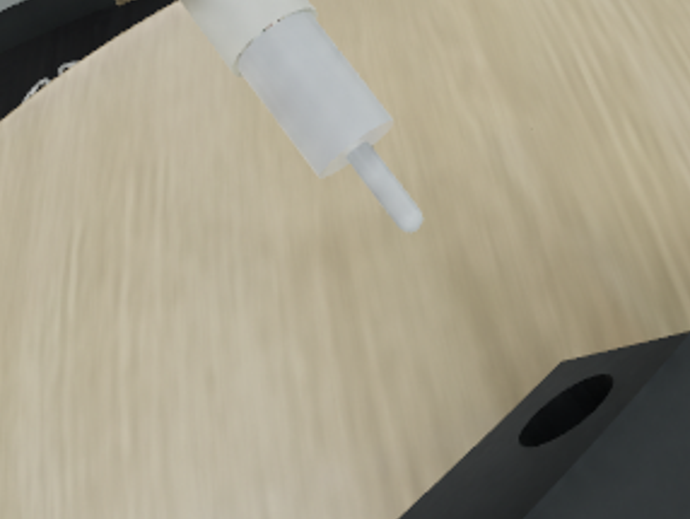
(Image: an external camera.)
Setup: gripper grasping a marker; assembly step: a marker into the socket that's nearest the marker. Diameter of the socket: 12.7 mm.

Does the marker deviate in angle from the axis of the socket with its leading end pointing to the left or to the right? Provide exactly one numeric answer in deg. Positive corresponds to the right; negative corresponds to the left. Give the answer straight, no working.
1
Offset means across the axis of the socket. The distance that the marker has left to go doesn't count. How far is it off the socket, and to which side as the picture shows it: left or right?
1.4 mm to the left
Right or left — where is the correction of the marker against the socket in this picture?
Right
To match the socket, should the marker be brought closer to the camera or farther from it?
Farther
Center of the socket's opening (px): (565, 409)
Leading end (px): (417, 229)
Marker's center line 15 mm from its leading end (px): (330, 114)
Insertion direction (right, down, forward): [0.59, 0.80, 0.12]
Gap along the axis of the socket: 25.5 mm
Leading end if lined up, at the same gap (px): (428, 222)
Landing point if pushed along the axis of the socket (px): (560, 423)
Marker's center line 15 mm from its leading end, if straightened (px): (331, 113)
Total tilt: 1°
